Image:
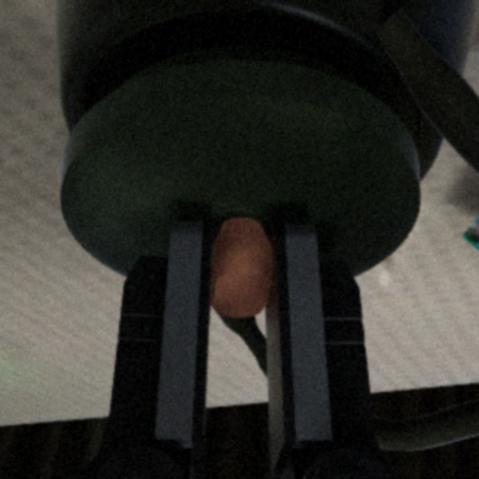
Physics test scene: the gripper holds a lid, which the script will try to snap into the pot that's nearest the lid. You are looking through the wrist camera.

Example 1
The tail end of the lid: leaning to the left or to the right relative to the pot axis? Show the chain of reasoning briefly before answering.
Leading end at (241, 155)
30 mm back along its center line: (241, 291)
If it were straight, that would be at (224, 291)
The difference has a component of 16.6 px to the right
At about 5.72 px/mm, that's 16.6 / 5.72 = 2.9 mm
Its tail end leans asin(2.9 / 30) = 6° that way, so its leading end points to the left
Final answer: right
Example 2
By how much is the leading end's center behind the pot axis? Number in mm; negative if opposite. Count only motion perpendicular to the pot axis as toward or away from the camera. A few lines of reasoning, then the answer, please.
Leading end at (241, 155), pot at (248, 147)
Gap along the axis ≈ 5.4 mm
Pushed straight in, it lands at (243, 134)
Its miss has a component of 12.8 px toward the viewer
Scale that way ≈ 3.22 px/mm
Offset = 12.8 / 3.22 = 4.0 mm
Final answer: -4.0
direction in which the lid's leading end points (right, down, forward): [-0.01, -0.88, 0.48]
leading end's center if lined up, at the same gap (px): (246, 168)
